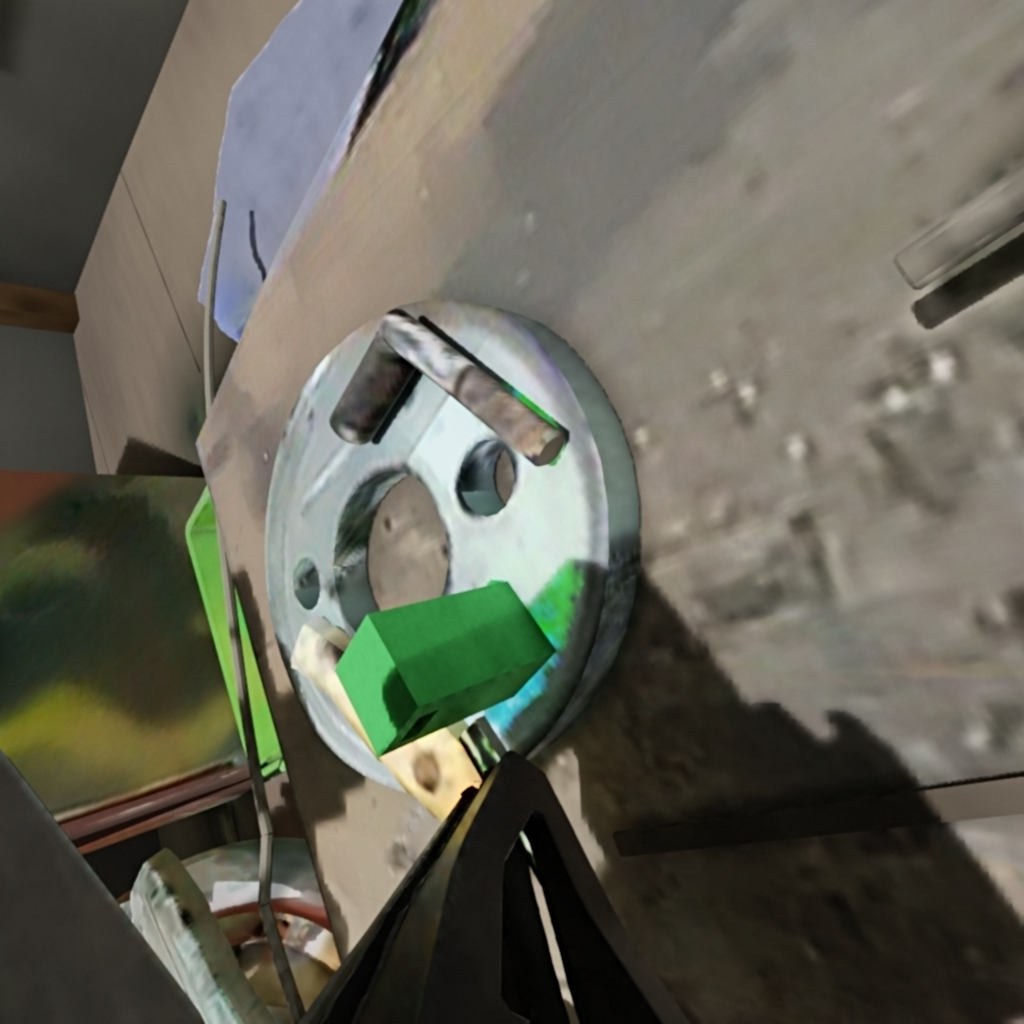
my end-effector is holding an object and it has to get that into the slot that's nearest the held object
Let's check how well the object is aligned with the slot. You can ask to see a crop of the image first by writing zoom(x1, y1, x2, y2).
zoom(380, 610, 580, 810)
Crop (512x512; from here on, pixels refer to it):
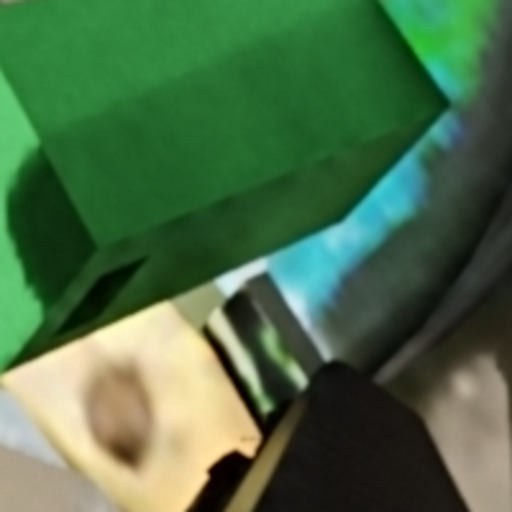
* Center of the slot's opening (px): (99, 297)
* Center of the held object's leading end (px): (233, 298)
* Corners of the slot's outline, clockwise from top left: (100, 275), (151, 254), (98, 318), (48, 340)
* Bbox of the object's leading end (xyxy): [197, 267, 269, 329]
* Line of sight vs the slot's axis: 76.0 deg
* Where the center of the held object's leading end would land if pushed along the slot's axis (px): (209, 259)
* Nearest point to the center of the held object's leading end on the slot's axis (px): (123, 341)
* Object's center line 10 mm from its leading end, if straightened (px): (287, 390)
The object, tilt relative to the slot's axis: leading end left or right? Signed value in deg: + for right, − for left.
-0.3
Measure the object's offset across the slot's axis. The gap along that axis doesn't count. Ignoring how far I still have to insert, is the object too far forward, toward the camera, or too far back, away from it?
It's too far back.
